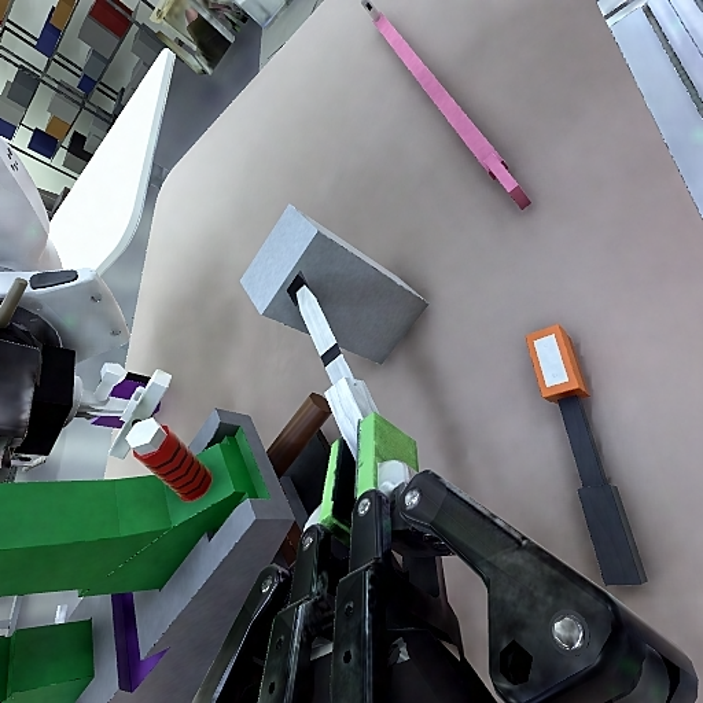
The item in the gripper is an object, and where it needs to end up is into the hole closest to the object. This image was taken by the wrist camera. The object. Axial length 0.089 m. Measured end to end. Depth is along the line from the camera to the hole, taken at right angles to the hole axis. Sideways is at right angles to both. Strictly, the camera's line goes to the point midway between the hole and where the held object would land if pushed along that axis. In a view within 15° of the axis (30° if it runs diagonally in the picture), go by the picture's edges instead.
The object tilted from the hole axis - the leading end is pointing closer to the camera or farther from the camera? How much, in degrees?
Closer, 14°

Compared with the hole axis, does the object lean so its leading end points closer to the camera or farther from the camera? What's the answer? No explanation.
Closer

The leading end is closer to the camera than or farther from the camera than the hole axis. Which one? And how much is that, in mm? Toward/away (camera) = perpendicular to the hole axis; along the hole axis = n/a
Closer, 0.1 mm

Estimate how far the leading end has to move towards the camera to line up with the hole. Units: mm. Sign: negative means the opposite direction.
-0.1

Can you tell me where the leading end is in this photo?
(301, 291)

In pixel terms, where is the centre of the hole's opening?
(298, 289)

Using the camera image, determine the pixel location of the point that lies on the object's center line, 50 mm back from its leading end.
(340, 376)

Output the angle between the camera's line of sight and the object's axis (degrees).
52°

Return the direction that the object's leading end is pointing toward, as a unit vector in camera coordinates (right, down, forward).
[-0.39, -0.79, 0.47]

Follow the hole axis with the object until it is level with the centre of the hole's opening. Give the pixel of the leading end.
(298, 288)
